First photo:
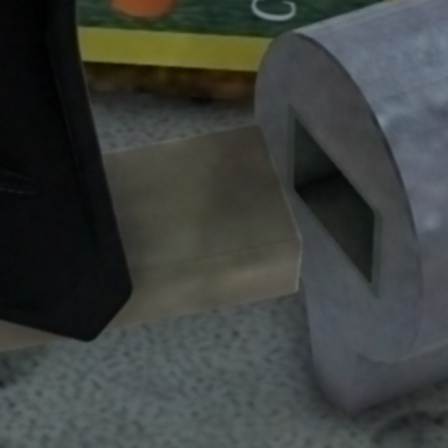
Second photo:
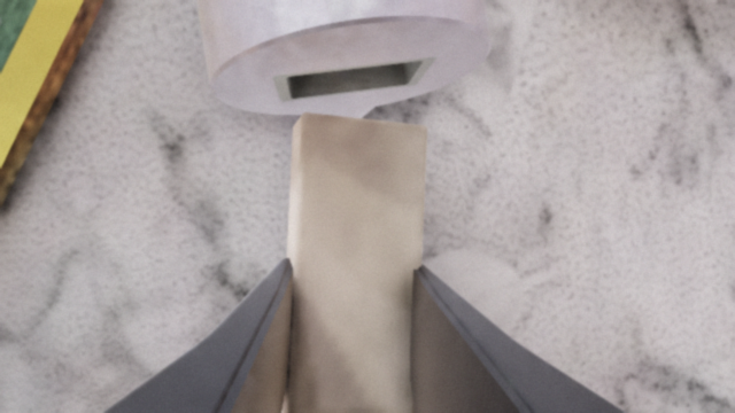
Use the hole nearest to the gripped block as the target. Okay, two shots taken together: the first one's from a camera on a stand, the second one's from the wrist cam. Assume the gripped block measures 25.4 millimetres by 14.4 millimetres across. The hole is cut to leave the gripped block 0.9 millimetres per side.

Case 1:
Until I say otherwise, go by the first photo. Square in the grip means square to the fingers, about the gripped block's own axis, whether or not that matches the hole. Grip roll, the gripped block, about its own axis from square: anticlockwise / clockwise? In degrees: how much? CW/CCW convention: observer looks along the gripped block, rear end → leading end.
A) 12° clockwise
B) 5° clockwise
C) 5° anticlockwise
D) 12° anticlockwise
A
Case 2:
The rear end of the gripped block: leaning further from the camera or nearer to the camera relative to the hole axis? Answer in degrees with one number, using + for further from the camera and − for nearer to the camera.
9
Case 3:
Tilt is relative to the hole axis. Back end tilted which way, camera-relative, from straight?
Away from the camera.
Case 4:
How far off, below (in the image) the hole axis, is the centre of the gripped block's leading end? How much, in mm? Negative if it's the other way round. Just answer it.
-1.7
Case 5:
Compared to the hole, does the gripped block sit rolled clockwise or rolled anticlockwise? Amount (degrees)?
11° clockwise
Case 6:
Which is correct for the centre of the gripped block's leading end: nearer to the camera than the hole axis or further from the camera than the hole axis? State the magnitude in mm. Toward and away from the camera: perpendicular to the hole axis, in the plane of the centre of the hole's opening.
1.1 mm nearer
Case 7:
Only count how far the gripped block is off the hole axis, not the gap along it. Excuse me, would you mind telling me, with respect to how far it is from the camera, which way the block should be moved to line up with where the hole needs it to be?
Farther from the camera
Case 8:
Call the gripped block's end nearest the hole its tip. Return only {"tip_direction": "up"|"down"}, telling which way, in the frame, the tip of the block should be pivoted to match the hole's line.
{"tip_direction": "up"}
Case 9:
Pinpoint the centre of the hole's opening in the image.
(332, 200)
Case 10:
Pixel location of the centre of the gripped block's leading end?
(279, 207)
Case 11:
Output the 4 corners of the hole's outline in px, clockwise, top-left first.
(294, 115), (374, 212), (371, 285), (293, 189)
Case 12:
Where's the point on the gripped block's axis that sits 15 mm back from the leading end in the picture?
(190, 224)
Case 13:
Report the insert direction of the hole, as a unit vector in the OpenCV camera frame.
[0.89, -0.31, 0.34]
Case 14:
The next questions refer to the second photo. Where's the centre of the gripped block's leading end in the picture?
(358, 124)
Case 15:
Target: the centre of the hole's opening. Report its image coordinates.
(352, 81)
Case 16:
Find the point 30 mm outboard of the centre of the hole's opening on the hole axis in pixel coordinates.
(374, 221)
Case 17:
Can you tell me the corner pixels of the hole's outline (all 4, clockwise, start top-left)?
(285, 77), (423, 60), (407, 84), (291, 98)
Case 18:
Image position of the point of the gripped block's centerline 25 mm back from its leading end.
(352, 245)
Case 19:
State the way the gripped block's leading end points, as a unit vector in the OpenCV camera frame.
[0.05, -1.00, 0.01]
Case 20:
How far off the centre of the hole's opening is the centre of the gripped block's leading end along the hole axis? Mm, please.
9.7 mm
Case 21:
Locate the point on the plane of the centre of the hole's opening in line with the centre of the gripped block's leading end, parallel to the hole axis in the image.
(351, 78)
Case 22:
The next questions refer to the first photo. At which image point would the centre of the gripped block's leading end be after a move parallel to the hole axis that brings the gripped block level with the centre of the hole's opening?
(331, 189)
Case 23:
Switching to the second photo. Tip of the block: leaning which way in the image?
Right
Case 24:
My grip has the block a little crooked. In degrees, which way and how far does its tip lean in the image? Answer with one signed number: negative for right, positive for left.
-11°
